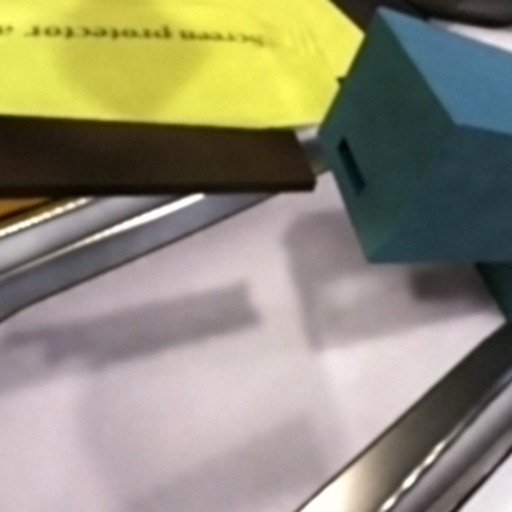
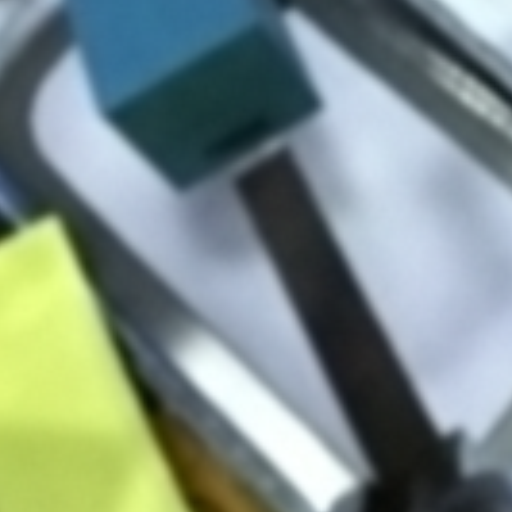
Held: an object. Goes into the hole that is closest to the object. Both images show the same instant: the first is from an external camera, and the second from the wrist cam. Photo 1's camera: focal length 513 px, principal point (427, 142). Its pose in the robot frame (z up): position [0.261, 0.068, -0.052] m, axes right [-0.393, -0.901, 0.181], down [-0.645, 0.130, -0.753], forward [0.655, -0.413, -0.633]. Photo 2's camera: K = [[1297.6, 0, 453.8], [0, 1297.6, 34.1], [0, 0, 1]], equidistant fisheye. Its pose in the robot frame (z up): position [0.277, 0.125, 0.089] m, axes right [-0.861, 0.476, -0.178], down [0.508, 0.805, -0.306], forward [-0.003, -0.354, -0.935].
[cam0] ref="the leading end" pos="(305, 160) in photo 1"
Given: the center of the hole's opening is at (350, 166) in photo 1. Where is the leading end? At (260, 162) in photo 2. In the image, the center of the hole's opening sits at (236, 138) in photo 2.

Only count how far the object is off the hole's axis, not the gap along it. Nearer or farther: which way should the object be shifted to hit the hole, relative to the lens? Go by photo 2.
Farther

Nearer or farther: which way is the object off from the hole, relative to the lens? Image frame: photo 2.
Nearer

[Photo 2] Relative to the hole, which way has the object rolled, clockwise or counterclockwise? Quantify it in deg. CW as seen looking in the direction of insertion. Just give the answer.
2 deg clockwise

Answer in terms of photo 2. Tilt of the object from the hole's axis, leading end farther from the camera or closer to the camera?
Closer

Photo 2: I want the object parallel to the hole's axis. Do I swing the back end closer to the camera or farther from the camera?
Closer

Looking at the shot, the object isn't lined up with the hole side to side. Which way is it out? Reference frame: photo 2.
Right

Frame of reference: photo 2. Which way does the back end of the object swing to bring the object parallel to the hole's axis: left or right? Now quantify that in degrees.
3 deg left

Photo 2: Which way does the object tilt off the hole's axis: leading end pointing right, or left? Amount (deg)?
3 deg left
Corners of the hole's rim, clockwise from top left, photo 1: (343, 135), (365, 184), (357, 199), (336, 149)
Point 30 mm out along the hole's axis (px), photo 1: (136, 141)
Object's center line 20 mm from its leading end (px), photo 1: (145, 158)
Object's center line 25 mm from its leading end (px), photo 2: (323, 286)
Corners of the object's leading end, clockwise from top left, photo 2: (230, 176), (286, 143), (290, 149), (235, 182)
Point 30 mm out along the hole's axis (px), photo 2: (292, 278)
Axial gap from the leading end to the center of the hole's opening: 9.4 mm
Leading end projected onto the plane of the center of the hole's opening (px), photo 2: (243, 121)
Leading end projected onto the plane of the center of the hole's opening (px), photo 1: (362, 166)
